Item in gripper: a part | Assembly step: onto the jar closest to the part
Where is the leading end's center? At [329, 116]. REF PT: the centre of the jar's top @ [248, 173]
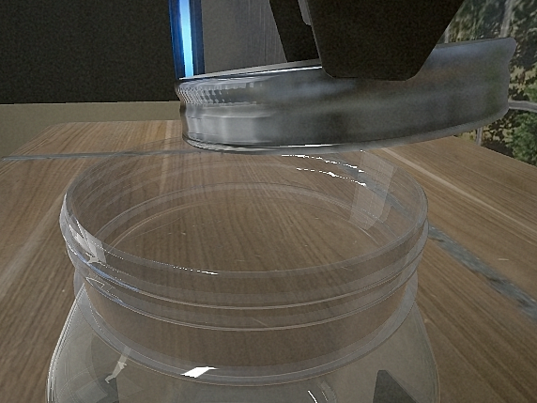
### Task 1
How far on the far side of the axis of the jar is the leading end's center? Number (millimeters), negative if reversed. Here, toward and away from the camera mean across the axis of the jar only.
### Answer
29
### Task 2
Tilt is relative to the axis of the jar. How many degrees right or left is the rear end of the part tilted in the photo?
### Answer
8° left.
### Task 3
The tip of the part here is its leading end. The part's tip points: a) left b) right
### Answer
b
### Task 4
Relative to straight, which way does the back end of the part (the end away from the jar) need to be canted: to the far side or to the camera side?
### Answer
Camera side
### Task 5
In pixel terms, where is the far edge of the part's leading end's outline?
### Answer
[321, 99]
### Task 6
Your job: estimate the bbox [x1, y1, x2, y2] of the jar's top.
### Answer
[63, 131, 428, 272]
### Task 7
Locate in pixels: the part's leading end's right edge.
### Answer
[488, 99]
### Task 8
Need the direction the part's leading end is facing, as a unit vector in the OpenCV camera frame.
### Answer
[0.12, 0.90, 0.42]
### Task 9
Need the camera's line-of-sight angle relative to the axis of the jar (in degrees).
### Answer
69
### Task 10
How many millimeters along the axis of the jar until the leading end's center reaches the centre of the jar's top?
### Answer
8 mm
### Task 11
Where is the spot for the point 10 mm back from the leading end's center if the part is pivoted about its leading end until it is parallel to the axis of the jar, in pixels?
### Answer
[333, 79]
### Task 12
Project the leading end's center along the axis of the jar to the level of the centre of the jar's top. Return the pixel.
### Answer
[326, 143]
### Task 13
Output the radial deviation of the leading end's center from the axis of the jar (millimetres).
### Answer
35
